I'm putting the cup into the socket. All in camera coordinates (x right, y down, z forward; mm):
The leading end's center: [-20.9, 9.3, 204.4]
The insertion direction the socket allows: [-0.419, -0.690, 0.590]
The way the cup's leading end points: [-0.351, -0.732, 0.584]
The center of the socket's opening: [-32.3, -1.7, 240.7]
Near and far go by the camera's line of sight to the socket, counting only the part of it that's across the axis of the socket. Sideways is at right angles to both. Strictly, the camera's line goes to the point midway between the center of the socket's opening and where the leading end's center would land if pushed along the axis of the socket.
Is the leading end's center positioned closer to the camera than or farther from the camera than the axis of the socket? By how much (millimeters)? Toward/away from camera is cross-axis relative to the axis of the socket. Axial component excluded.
21 mm closer
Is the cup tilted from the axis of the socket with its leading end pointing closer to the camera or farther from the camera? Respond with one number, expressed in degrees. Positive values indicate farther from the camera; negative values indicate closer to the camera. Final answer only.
-1
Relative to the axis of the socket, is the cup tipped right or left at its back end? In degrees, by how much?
5° left
